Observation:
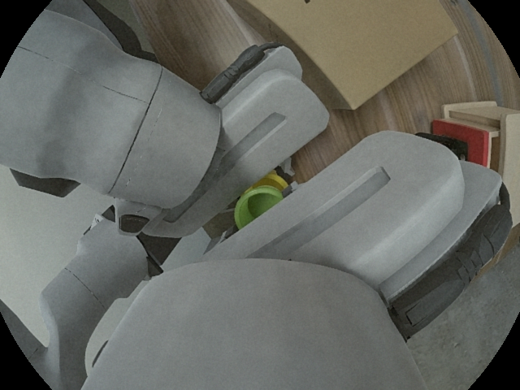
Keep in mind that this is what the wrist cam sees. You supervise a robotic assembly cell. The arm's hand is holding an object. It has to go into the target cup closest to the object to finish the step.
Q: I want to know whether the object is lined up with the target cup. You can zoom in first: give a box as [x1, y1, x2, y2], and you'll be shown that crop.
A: [220, 130, 320, 230]
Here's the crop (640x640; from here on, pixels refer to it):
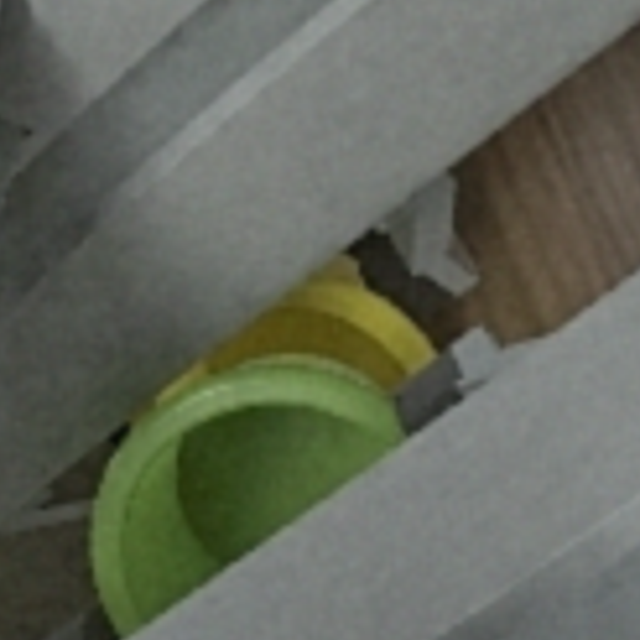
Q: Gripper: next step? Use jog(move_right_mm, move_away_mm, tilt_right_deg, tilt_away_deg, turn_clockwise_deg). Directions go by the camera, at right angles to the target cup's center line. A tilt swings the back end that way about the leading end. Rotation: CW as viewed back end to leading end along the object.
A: jog(-2.3, -2.1, -1, 11, 0)
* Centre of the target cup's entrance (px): (289, 434)
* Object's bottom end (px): (293, 475)
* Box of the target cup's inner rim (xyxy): [157, 307, 424, 550]
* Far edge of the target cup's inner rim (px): (261, 546)
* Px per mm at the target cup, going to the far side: 5.4
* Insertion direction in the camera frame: [0.14, -0.42, 0.90]
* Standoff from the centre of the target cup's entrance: 9.5 mm
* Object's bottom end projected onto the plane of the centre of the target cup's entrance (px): (300, 449)
